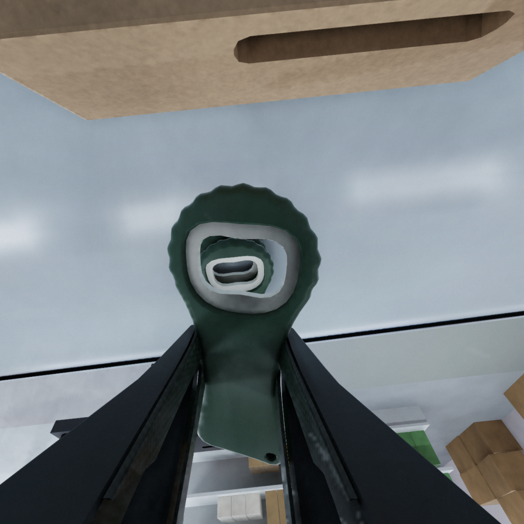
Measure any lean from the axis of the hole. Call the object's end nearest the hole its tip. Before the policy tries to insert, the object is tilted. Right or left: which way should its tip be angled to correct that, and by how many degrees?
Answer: Left, 7.8 degrees

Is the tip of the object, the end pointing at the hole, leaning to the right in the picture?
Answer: Yes

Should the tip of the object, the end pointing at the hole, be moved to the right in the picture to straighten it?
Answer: No

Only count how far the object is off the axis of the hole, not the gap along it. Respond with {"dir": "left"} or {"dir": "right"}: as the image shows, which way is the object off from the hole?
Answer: {"dir": "left"}

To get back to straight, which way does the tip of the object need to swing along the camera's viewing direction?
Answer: Away from the camera

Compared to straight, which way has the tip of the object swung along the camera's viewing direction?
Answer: Toward the camera

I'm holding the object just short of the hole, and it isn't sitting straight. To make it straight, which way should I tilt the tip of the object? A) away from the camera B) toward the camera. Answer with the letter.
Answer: A

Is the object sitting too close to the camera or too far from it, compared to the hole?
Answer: Too far

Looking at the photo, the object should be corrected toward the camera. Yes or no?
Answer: Yes

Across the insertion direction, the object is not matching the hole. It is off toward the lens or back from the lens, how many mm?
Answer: Back from the lens, 16 mm.
